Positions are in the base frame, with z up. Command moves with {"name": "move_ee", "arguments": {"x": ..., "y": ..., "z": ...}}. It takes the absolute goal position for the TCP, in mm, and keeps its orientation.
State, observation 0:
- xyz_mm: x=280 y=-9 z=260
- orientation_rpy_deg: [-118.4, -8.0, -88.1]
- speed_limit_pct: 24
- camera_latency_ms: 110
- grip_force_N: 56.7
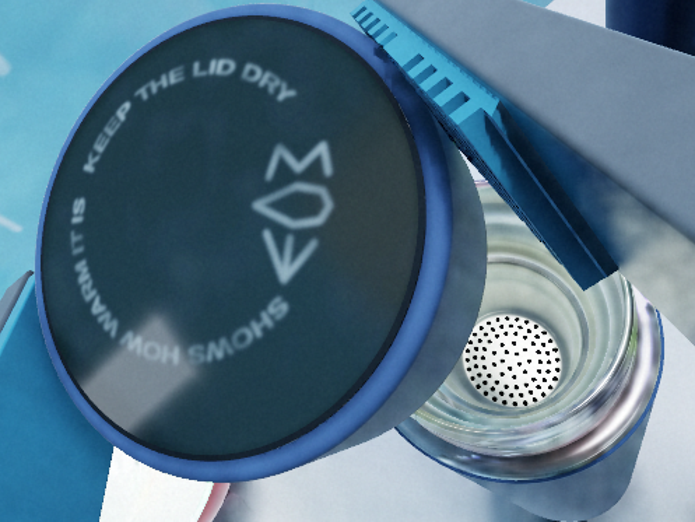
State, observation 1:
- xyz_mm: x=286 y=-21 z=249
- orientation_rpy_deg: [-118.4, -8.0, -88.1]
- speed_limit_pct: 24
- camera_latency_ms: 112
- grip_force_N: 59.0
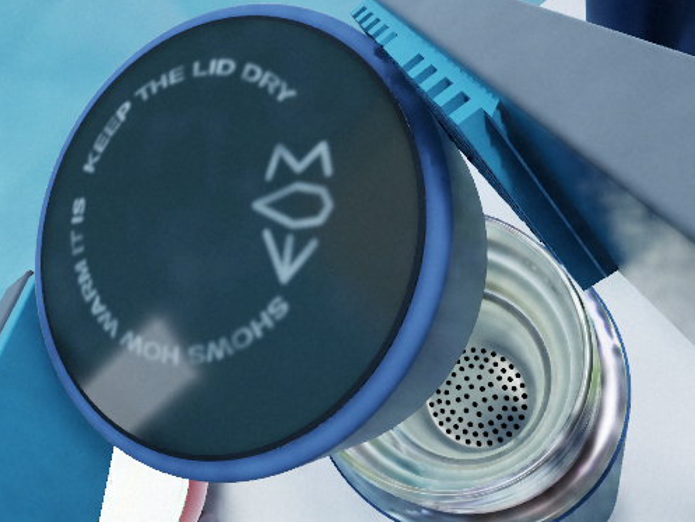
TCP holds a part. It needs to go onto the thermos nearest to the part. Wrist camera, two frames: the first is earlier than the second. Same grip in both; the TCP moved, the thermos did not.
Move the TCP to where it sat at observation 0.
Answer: {"name": "move_ee", "arguments": {"x": 280, "y": -9, "z": 260}}
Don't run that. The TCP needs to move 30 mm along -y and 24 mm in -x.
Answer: {"name": "move_ee", "arguments": {"x": 262, "y": -51, "z": 249}}
